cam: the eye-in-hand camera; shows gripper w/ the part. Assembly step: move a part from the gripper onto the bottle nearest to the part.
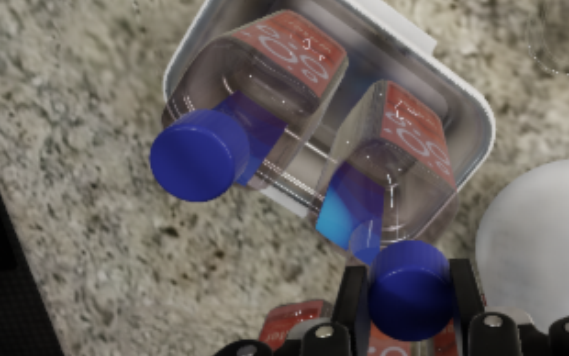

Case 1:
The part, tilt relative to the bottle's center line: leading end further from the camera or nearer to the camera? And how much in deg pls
3 degrees further

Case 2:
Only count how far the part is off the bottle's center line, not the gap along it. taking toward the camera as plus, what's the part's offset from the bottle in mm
+3.9 mm
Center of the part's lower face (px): [410, 277]
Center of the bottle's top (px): [377, 275]
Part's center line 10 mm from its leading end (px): [410, 294]
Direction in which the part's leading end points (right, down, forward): [0.01, -0.27, 0.96]
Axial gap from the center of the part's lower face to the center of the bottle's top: 5.9 mm
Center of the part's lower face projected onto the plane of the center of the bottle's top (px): [409, 268]
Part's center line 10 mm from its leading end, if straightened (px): [410, 295]
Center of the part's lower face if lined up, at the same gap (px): [376, 285]
